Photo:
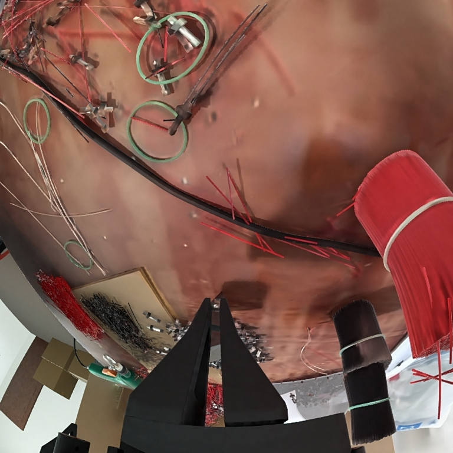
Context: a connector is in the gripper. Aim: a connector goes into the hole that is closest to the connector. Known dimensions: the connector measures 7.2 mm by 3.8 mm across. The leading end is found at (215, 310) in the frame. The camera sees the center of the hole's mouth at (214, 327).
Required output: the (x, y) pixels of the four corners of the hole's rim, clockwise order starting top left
(208, 323), (220, 325), (219, 331), (207, 329)
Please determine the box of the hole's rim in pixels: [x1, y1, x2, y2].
[207, 323, 220, 331]
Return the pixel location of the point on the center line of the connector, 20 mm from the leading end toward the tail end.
(217, 300)
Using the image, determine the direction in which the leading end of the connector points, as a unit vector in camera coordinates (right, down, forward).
[-0.09, 0.60, 0.80]
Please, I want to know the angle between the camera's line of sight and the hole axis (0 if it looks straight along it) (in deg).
29.5 degrees
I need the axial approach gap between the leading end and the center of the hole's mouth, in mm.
23 mm
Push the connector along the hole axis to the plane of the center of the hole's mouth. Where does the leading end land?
(213, 327)
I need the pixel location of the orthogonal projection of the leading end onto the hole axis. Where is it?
(216, 310)
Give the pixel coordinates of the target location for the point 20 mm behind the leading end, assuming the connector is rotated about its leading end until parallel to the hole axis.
(218, 291)
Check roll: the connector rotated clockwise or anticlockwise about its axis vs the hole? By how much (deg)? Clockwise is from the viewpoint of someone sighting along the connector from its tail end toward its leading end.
Hard to tell from this view: somewhere between 5.0 degrees anticlockwise and 33.0 degrees anticlockwise. A closer look or another angle would help.
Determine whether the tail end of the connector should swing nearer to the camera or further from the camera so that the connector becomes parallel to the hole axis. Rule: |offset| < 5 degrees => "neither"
further
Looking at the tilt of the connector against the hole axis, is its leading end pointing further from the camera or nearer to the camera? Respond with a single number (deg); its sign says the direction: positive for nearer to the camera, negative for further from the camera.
-17.8
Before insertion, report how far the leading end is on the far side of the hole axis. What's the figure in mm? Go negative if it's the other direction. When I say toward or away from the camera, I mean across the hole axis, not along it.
0
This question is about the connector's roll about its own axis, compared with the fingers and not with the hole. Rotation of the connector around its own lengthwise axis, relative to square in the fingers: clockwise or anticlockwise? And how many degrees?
Can't tell exactly from this view: somewhere between 6.0 degrees clockwise and 22.0 degrees anticlockwise. I'd look again from closer, or from another side.
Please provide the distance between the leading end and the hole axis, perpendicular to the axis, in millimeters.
0 mm
